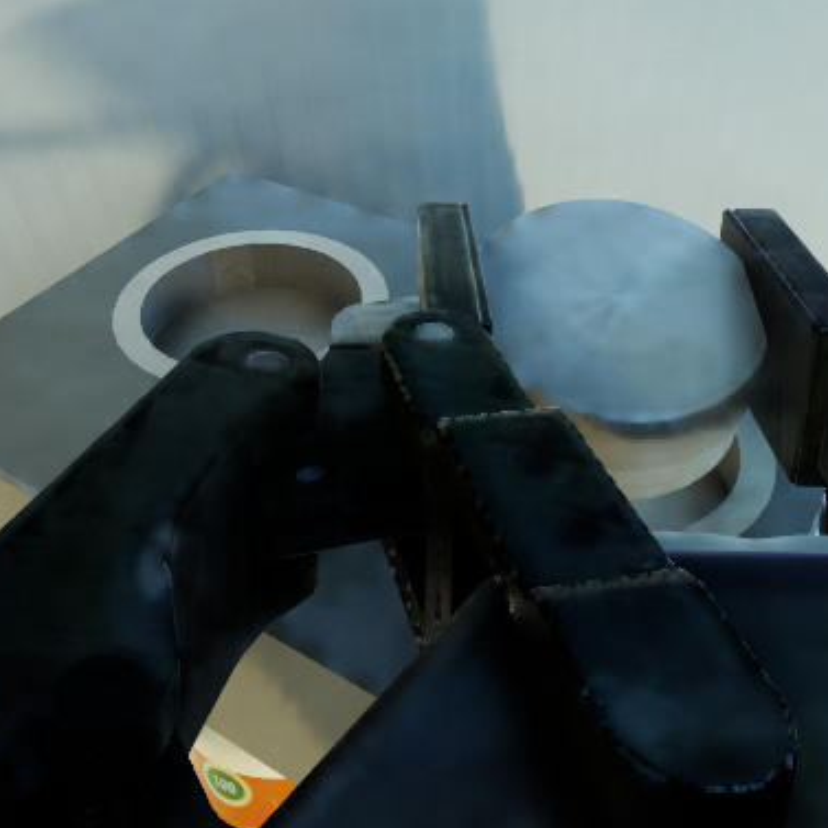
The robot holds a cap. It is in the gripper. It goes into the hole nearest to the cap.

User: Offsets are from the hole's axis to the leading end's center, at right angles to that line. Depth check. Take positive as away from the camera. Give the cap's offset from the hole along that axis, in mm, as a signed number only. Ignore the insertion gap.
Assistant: -5.3

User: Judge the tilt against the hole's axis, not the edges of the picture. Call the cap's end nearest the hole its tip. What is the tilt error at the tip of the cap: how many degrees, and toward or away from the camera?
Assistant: 13° away from the camera

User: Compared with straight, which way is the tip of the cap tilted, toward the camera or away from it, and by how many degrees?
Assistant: Away from the camera, 13°

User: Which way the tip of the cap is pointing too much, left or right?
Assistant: It points too much to the left.

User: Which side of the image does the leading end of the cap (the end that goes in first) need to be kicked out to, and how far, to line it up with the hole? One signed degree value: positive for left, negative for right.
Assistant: -3°

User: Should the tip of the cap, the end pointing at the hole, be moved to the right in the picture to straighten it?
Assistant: Yes
